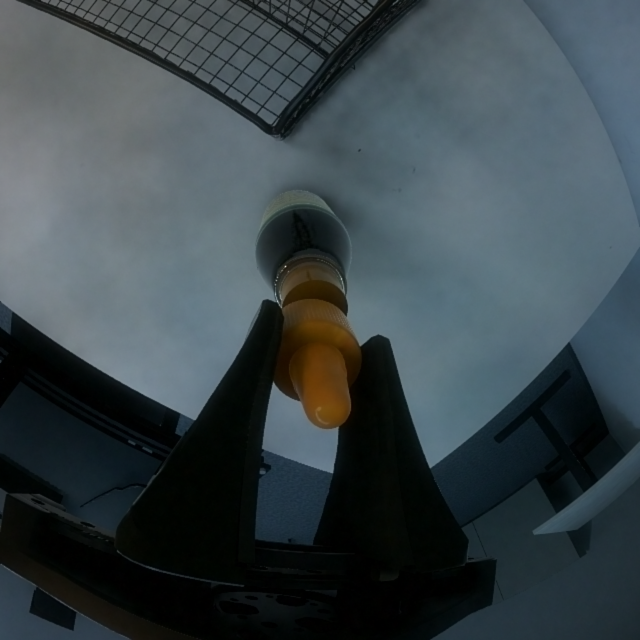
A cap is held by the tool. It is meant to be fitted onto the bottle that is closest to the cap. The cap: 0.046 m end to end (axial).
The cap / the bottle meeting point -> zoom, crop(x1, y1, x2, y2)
crop(170, 230, 420, 480)
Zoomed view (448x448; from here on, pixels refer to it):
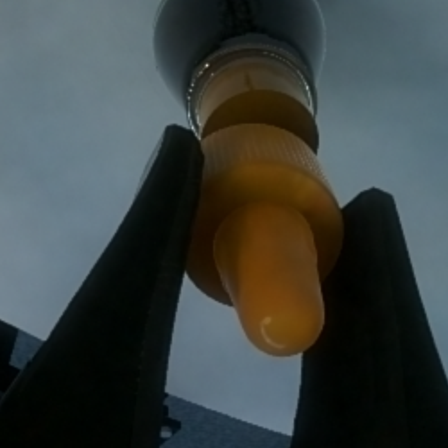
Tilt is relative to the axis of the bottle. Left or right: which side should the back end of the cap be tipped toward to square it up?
Left
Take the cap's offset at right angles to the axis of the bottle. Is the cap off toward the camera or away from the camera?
away from the camera
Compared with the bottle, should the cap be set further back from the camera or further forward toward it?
Further forward
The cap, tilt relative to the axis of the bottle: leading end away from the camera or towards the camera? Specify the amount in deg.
away, 8 degrees
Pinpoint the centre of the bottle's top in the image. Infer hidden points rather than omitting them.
[260, 145]
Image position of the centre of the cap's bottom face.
[249, 195]
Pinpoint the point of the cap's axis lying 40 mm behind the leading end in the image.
[281, 313]
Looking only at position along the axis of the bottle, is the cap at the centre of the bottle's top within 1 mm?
no
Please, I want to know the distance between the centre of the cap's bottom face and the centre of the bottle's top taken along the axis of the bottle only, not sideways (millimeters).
8.0 mm
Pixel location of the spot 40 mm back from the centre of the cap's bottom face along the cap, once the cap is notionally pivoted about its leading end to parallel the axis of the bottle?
[272, 344]
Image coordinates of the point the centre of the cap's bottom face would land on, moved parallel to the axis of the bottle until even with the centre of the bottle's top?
[246, 175]
